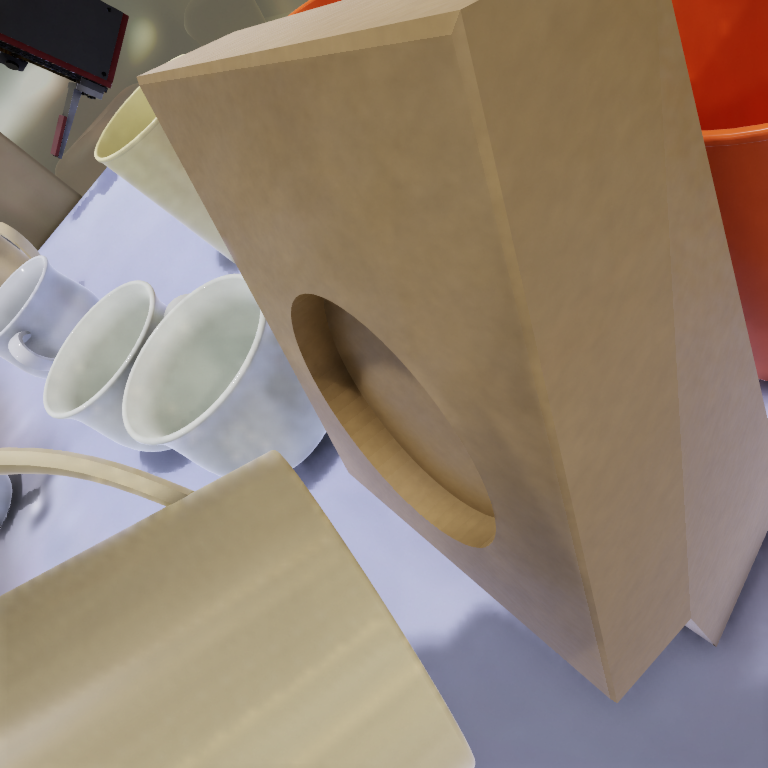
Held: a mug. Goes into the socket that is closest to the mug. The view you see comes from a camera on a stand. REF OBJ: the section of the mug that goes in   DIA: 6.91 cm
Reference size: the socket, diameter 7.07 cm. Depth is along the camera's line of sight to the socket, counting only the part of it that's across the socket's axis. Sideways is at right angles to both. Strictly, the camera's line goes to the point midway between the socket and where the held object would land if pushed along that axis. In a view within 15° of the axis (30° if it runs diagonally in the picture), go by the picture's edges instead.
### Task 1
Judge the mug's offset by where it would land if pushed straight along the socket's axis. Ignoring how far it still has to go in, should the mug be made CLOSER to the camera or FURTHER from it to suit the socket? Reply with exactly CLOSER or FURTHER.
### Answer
FURTHER

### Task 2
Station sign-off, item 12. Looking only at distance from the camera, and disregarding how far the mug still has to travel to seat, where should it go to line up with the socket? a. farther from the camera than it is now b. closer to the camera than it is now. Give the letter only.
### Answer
a

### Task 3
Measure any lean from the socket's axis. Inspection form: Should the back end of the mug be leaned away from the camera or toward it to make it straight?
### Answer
The back end should be leaned 3° toward the camera.

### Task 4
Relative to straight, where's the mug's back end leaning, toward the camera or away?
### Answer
It's leaning away from the camera.

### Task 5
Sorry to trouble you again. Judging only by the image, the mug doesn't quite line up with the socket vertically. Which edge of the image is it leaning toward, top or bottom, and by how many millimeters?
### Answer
Bottom, 25 mm

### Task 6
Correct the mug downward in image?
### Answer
No
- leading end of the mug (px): (366, 595)
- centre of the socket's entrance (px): (383, 425)
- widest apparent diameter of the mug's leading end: 375 px
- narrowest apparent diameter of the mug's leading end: 19 px
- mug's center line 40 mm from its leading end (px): (180, 729)
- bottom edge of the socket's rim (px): (483, 547)
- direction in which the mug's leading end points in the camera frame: [0.82, -0.51, 0.26]
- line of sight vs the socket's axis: 74°
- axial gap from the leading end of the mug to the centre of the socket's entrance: 28 mm
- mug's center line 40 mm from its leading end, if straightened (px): (190, 751)
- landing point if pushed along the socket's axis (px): (466, 506)
